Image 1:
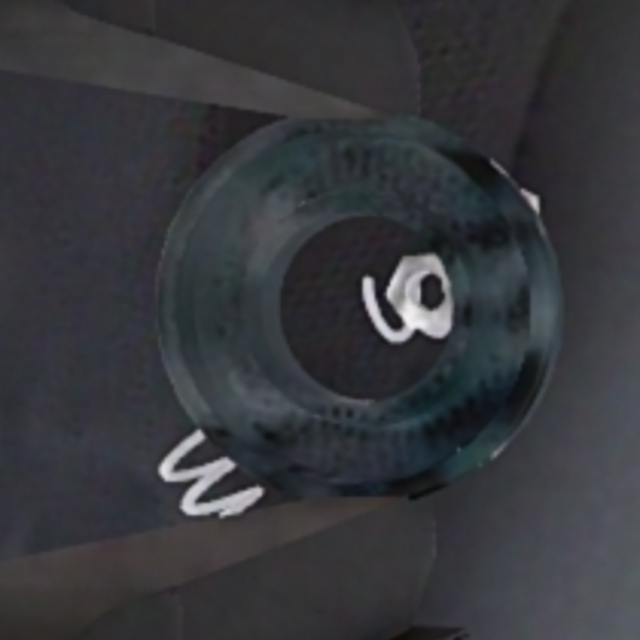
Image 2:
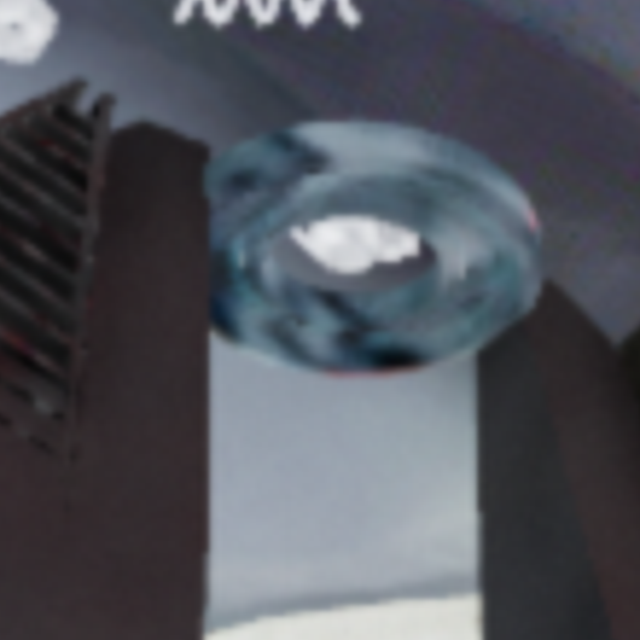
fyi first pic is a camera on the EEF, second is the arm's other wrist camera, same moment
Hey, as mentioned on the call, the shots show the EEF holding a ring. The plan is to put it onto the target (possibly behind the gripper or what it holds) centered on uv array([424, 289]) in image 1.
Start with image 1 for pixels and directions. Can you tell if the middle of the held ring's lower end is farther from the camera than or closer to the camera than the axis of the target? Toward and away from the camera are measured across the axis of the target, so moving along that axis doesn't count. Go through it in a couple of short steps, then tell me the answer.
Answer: Image 1: leading end at (372, 308), target at (424, 289)
Image 2: leading end at (354, 242), target at (348, 253)
Let g be the gap along the axis, d the offset away from image 1's camera, and s the offset downward in image 1
s ≈ 2.6 mm
In image 1 it looks 6.0 mm out along the axis: 0.33 g + 0.94 d - 0.02 s = 6.0
In image 2 it looks -1.4 mm out along the axis: 0.8 g - 0.51 d - 0.32 s = -1.4
Solving: g = 2.8 mm, d = 5.5 mm
Answer: farther

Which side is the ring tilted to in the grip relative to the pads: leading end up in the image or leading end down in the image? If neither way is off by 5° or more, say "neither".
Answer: neither

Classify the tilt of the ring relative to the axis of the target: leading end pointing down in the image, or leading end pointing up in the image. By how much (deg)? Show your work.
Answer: Leading end at (372, 308)
10 mm back along its center line: (339, 307)
If it were straight, that would be at (339, 307)
The difference has a component of 0.4 px up in the image
At about 8.6 px/mm, that's 0.4 / 8.6 = 0.0 mm
Its back end leans asin(0.0 / 10) = 0° that way
Answer: 0°

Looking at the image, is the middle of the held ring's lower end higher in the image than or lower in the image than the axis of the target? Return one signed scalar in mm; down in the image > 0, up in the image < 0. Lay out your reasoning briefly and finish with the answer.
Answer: Leading end at (372, 308), target at (424, 289)
Gap along the axis ≈ 2.7 mm
Pushed straight on, it lands at (380, 308)
Its miss has a component of 20.6 px down in the image
Scale that way ≈ 8.03 px/mm
Offset = 20.6 / 8.03 = 2.6 mm
Answer: 2.6

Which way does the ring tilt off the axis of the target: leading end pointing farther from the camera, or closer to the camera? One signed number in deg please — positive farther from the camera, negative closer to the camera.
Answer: 0
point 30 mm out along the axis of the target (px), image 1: (323, 283)
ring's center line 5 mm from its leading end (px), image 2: (353, 274)
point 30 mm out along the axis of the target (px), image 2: (342, 458)
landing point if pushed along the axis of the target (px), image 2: (354, 225)
